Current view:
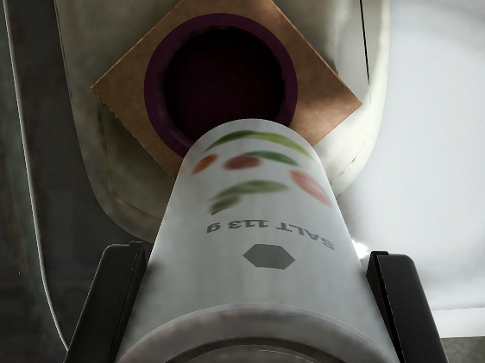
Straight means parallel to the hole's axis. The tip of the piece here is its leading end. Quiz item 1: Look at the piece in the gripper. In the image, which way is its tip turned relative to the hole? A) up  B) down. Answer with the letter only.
A
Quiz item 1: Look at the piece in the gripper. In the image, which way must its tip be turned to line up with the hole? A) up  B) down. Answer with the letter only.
B
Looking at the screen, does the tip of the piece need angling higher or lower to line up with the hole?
Lower
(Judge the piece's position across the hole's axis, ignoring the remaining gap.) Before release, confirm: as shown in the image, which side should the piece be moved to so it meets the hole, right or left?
Left
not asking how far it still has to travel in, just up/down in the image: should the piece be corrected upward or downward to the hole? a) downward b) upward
b
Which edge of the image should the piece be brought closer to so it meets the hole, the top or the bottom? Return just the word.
top
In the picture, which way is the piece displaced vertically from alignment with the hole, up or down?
Down
